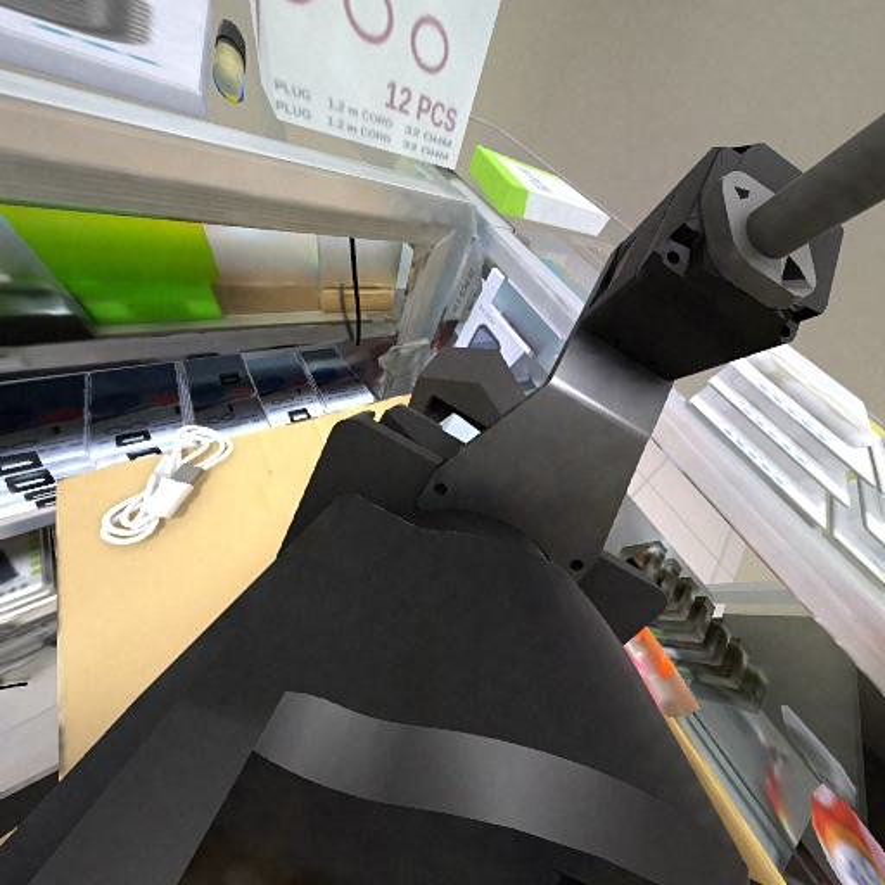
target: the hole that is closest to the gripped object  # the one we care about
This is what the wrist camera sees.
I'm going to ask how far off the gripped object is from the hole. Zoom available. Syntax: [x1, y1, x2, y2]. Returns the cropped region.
[420, 340, 600, 520]
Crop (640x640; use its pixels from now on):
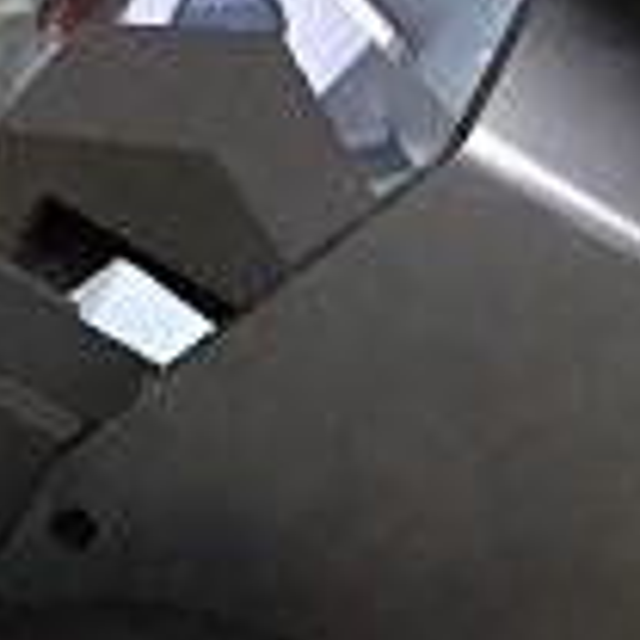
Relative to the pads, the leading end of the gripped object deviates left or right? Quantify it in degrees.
Unclear from this view: somewhere between 36° left and 11° right. A closer look or another angle would help.
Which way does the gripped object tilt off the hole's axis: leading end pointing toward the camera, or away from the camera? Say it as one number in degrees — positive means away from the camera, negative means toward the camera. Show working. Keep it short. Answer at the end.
If it were straight, the gripped object would be seen about 49° from end-on
It's seen about 59° from end-on
Its rear end leans 59 - 49 = 10° away from the camera, so its leading end points toward the camera
Answer: -10
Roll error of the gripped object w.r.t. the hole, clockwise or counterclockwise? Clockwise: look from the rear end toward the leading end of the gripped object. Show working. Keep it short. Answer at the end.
Across its leading end, its midline runs from (97, 271) to (261, 393)
Matched to the hole, that would run from (88, 281) to (274, 386)
So it's rolled about 13° clockwise
Answer: clockwise
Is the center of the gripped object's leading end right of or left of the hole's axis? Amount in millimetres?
14.9 mm right
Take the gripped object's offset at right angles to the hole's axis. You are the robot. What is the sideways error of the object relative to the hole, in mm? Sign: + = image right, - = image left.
+14.9 mm
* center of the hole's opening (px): (122, 295)
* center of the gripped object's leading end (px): (181, 334)
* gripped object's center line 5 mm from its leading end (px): (172, 353)
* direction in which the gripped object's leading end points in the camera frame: [0.42, -0.79, 0.45]
